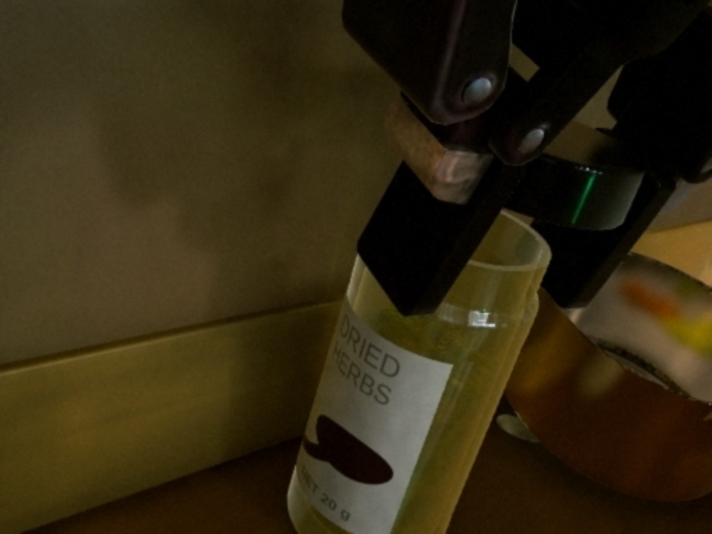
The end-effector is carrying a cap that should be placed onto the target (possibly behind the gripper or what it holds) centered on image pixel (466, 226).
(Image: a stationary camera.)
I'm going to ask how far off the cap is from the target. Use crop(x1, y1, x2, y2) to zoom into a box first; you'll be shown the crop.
crop(330, 80, 700, 450)
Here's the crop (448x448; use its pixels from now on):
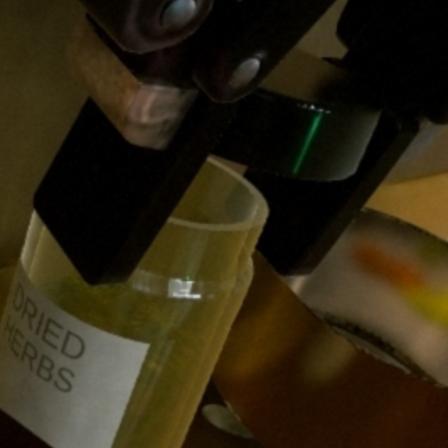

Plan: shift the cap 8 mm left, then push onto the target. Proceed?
Yes. It's already straight, so go ahead.
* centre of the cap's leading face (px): [231, 122]
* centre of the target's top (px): [165, 176]
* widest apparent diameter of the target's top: 215 px
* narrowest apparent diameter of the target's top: 76 px
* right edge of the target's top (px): [269, 213]
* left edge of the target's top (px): [64, 141]
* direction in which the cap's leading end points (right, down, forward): [-0.28, 0.87, 0.41]
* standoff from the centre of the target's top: 13 mm
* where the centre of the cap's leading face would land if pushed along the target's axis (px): [206, 191]
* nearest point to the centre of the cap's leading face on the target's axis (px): [189, 108]
